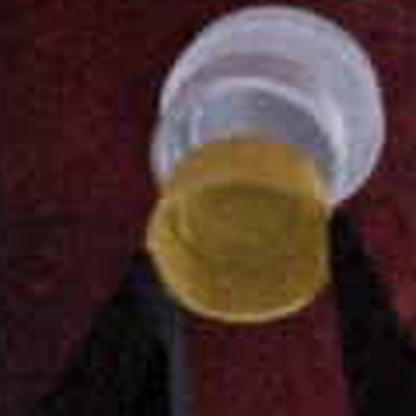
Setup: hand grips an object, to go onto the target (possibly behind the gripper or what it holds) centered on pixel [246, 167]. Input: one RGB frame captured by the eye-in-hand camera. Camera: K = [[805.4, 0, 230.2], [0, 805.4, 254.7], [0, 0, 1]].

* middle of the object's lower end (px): (244, 205)
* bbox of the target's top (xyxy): [151, 77, 344, 245]
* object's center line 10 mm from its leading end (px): (242, 240)
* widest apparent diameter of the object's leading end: 168 px
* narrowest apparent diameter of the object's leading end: 136 px
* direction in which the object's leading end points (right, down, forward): [0.05, -0.64, 0.77]
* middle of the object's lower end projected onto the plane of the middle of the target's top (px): (248, 190)
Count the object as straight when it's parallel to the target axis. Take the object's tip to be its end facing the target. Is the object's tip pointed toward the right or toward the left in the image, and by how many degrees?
Toward the left, 6°
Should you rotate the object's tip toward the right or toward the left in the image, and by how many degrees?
Toward the right, 6°
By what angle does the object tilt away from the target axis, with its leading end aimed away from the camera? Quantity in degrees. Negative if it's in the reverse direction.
0
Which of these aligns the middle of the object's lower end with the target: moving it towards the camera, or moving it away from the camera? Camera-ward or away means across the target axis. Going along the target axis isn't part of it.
towards
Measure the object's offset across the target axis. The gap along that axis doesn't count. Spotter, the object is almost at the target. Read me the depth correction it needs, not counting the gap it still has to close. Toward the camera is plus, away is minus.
+4.8 mm
